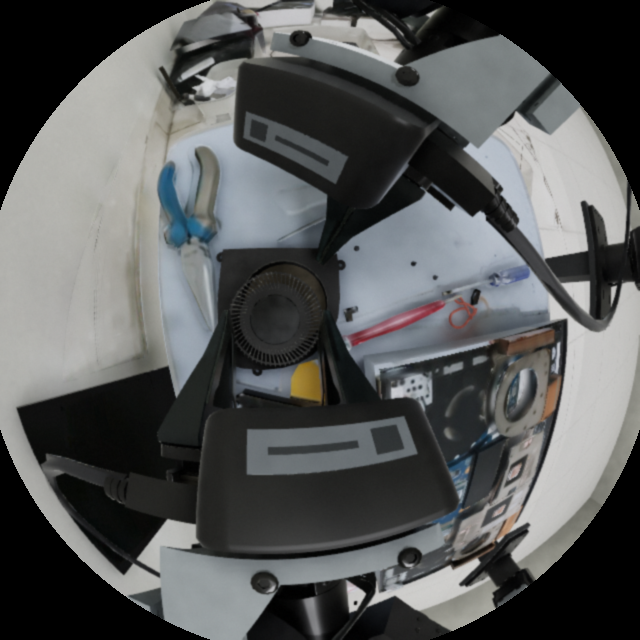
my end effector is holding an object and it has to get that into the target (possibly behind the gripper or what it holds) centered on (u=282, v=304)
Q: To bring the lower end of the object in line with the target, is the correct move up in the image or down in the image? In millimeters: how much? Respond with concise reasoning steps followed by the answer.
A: Leading end at x=275, y=319, target at x=282, y=304
Gap along the axis ≈ 12.8 mm
Pushed straight in, it lands at x=278, y=318
Its miss has a component of 13.4 px down in the image
Scale that way ≈ 1.47 px/mm
Offset = 13.4 / 1.47 = 9.1 mm
Final answer: up, 9.1 mm
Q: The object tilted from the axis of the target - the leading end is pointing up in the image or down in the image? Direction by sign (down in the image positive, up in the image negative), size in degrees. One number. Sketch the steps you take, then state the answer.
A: Leading end at x=275, y=319
10 mm back along its center line: x=274, y=320
If it were straight, that would be at x=272, y=319
The difference has a component of 0.7 px down in the image
At about 1.7 px/mm, that's 0.7 / 1.7 = 0.4 mm
Its rear end leans asin(0.4 / 10) = 2° that way, so its leading end points up in the image
Final answer: -2
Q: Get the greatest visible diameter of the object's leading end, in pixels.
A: 93 px
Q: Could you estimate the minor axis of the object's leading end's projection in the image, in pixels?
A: 92 px
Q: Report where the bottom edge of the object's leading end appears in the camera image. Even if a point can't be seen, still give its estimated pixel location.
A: x=276, y=364
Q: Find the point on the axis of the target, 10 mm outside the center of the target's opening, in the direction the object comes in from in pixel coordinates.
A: x=281, y=304
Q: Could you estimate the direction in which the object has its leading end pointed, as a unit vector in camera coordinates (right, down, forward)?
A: [-0.15, -0.09, 0.98]
